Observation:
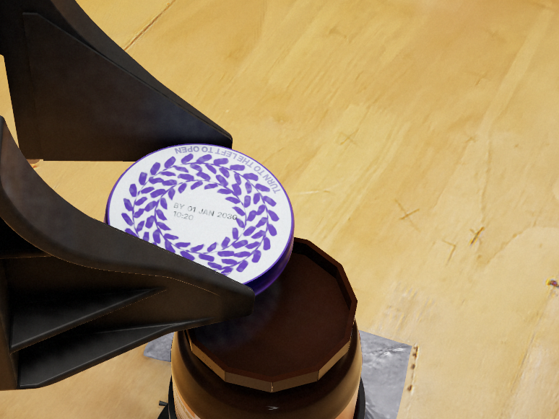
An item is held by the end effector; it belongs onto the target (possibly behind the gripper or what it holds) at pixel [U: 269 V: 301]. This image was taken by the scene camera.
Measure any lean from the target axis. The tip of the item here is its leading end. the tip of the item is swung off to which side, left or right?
left
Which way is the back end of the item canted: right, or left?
It's canted right.
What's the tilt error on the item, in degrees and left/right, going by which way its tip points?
6° left
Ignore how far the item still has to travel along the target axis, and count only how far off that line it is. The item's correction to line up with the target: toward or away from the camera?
Toward
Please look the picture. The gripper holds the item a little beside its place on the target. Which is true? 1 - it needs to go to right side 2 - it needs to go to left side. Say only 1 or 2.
1
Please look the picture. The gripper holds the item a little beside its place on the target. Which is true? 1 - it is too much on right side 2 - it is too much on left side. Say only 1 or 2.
2
